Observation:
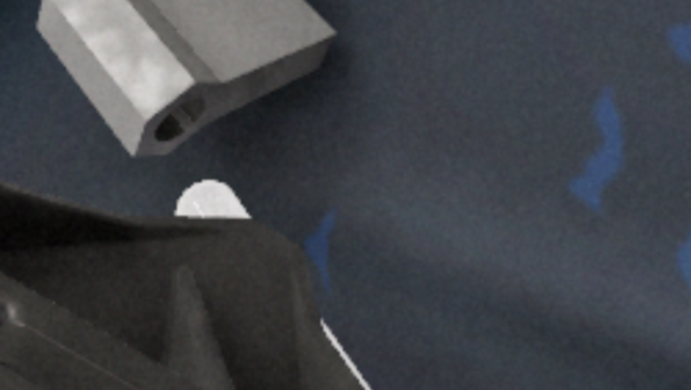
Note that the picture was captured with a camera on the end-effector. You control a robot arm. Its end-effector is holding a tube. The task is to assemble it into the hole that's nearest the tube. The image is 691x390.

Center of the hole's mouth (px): [180, 120]
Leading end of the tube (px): [194, 192]
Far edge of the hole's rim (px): [187, 129]
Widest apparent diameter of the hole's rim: 63 px
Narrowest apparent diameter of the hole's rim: 24 px
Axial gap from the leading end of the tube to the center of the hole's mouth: 14 mm
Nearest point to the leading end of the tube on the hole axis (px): [221, 170]
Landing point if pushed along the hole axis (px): [154, 140]
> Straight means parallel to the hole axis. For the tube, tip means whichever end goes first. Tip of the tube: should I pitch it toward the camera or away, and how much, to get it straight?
Toward, 15°
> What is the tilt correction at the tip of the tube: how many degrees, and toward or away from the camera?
15° toward the camera
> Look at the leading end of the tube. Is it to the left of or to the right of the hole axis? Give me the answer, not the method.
Left
